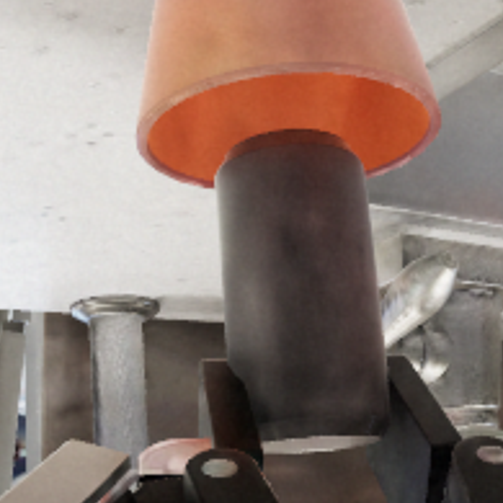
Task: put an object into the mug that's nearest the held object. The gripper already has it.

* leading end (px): (287, 155)
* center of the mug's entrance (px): (289, 140)
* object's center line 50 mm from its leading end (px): (311, 418)
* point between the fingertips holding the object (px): (301, 396)
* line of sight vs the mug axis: 66 degrees
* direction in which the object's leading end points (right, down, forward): [-0.05, -0.97, 0.24]
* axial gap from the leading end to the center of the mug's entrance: 1 mm
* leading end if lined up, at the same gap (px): (290, 147)
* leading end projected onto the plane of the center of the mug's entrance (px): (286, 148)
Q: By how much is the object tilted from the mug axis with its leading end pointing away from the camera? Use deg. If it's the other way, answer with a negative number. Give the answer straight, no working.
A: 2
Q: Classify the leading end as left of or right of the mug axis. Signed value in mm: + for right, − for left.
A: -1
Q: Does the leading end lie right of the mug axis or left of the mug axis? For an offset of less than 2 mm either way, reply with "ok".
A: ok
